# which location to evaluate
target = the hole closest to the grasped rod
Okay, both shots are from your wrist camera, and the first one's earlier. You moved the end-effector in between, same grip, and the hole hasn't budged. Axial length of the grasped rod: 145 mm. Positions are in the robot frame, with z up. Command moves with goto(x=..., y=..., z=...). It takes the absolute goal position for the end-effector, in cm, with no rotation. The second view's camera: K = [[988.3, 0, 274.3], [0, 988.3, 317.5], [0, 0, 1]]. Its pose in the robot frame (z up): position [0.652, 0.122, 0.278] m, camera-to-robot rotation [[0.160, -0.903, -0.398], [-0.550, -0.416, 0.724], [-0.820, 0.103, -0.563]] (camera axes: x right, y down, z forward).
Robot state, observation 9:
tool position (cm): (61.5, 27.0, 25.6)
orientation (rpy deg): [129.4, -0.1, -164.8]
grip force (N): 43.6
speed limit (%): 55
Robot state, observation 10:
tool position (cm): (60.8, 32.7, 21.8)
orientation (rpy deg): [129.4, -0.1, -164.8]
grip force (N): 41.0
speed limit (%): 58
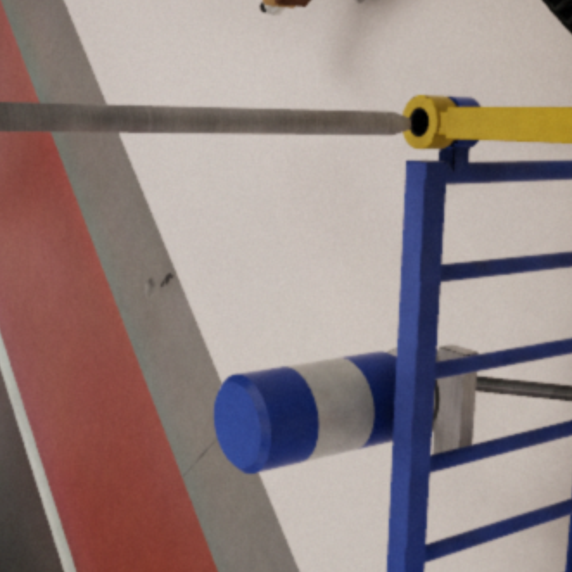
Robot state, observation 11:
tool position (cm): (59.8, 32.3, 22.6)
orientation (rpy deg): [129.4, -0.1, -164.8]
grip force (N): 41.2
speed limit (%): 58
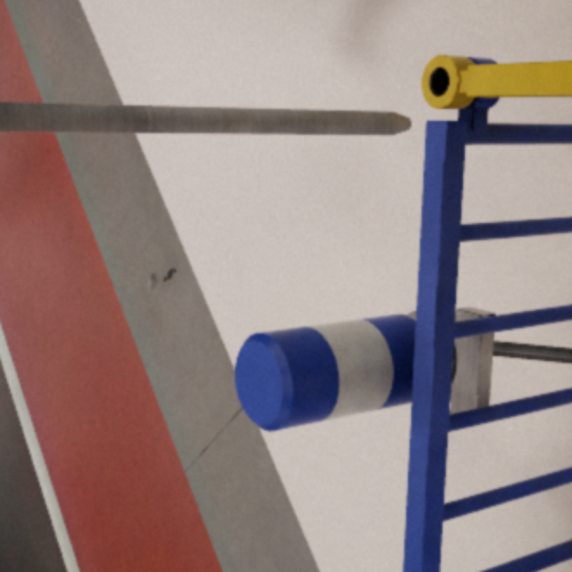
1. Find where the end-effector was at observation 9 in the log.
(61.5, 27.0, 25.6)
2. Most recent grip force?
41.2 N
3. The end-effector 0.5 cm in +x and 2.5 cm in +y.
goto(x=60.3, y=34.8, z=22.6)
